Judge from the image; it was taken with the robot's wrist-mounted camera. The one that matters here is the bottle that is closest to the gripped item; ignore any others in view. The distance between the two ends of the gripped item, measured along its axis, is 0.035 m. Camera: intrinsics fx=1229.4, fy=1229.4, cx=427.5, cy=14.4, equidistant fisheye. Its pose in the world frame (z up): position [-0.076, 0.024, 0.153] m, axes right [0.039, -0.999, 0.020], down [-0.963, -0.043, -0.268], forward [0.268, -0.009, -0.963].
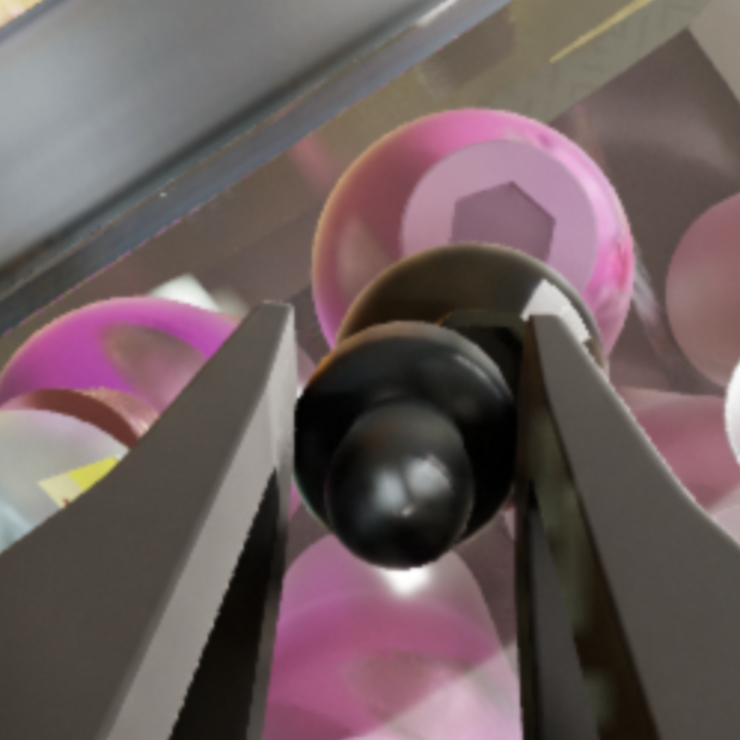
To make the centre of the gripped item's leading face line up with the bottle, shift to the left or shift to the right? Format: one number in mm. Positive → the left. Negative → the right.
-8.0
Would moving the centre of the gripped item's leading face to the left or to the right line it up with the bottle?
Right
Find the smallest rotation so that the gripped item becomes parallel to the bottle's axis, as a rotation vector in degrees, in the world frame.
[1, 8, 0]
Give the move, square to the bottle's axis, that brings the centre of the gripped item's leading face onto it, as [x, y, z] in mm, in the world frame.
[4.2, -7.8, 0.0]
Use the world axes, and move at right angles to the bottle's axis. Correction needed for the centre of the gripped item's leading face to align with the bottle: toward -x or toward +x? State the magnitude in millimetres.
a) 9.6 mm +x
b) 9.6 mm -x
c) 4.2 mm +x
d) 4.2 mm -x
c
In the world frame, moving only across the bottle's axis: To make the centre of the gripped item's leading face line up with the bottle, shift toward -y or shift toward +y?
-y
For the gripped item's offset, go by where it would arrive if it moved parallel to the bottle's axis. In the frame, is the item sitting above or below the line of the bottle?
Below
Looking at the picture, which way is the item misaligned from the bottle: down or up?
Down
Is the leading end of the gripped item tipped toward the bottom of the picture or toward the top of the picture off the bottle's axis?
Up
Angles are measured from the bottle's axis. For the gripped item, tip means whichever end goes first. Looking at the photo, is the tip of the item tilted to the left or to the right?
To the right.
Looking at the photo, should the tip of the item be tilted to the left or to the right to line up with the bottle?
To the left.
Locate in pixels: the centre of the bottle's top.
(483, 386)
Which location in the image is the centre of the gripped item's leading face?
(407, 425)
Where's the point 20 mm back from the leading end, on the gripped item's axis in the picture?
(401, 471)
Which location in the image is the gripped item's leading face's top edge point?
(407, 319)
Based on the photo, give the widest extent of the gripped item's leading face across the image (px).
216 px
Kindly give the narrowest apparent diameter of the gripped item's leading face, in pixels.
206 px
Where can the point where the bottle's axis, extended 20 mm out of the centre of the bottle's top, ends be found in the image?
(497, 392)
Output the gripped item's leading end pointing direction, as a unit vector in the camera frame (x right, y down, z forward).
[0.01, 0.13, 0.99]
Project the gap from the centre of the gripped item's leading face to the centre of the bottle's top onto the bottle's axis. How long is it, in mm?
Hard to tell from nearly end-on: probably 0 to 13 mm. A side view would settle it.
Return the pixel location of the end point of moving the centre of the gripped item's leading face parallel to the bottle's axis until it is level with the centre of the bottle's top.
(407, 422)
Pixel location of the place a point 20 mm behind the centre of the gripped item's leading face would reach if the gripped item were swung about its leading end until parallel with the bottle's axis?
(408, 439)
